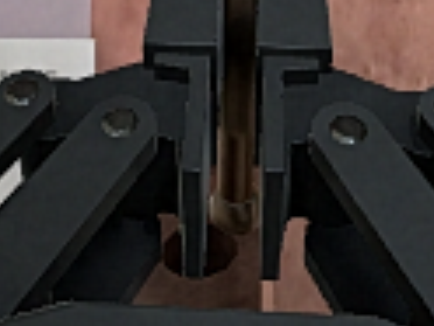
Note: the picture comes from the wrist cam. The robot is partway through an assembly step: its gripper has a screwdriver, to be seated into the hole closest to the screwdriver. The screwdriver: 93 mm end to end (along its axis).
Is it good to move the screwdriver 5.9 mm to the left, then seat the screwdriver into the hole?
No. Swing the screwdriver's rear end 2° to the left and 19° further from the camera, pivoting on its leading end. Then make that move, and guide it straight in.
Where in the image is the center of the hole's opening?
(199, 249)
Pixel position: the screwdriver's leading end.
(236, 212)
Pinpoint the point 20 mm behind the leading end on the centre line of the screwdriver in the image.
(237, 113)
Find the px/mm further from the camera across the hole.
4.8
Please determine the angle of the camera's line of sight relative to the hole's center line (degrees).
53
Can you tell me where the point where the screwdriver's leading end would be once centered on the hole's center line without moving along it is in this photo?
(196, 213)
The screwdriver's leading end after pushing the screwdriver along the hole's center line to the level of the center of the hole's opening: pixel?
(239, 249)
